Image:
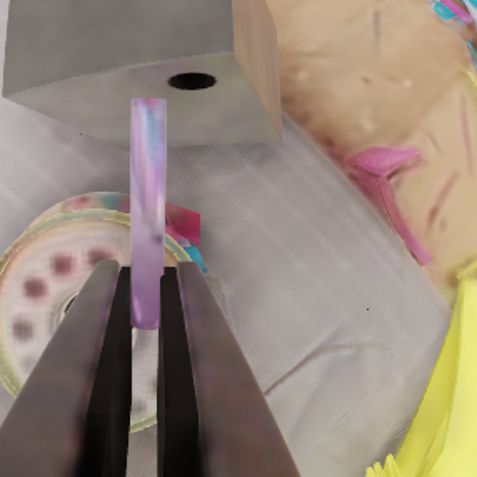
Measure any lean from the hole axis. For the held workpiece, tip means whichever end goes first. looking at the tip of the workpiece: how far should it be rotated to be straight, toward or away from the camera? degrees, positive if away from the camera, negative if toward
+14°

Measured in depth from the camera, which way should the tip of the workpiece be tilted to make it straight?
Away from the camera

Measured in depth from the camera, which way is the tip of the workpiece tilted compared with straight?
Toward the camera

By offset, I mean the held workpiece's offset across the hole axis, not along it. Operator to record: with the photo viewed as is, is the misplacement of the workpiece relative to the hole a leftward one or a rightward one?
Leftward

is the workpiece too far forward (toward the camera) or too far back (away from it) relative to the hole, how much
too far forward, 2.6 mm
